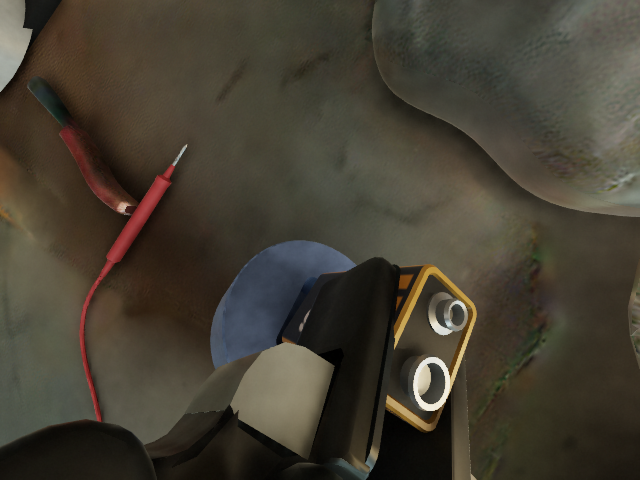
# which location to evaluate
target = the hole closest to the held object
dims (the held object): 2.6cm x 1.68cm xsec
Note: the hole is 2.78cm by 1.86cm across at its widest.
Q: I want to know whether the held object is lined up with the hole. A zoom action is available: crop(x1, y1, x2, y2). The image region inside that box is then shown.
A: crop(210, 120, 530, 440)
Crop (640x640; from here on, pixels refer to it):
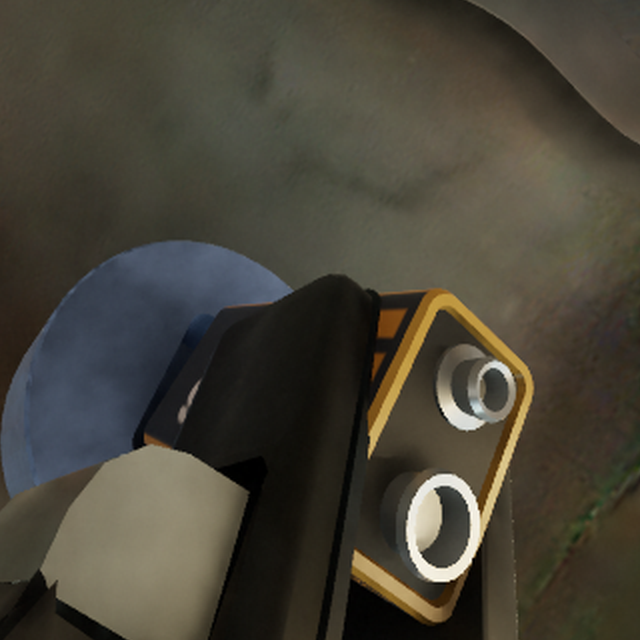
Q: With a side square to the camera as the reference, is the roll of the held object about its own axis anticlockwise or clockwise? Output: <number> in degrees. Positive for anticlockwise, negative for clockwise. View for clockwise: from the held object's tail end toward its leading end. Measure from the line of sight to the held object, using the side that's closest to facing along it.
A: -21
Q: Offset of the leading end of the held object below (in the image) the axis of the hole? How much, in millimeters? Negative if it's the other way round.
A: -0.3
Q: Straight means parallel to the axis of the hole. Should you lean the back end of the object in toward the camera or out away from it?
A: away
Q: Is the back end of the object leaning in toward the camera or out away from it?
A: toward
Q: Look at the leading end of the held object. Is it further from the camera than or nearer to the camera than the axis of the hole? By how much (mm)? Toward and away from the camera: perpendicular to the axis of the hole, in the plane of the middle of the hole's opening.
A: nearer, 0.4 mm
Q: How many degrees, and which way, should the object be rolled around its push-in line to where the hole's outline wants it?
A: 3° counterclockwise.
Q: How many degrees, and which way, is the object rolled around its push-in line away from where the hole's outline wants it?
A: 3° clockwise.
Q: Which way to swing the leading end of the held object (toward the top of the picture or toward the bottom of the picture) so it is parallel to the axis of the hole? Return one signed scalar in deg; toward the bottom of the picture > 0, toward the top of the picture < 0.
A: 15
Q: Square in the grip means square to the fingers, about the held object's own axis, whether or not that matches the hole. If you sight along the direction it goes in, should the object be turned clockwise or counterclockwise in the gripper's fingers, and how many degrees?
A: Clockwise, 2 degrees
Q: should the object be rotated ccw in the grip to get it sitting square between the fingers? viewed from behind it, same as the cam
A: no
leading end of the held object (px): (221, 395)
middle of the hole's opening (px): (210, 401)
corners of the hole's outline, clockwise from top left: (198, 306), (280, 360), (224, 511), (124, 452)
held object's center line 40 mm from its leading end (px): (403, 438)
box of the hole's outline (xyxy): [124, 306, 280, 511]
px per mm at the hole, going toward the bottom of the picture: 6.1
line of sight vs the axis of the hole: 27 degrees
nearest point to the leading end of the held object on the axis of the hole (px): (224, 396)
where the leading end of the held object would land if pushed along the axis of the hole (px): (207, 401)
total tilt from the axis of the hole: 16 degrees
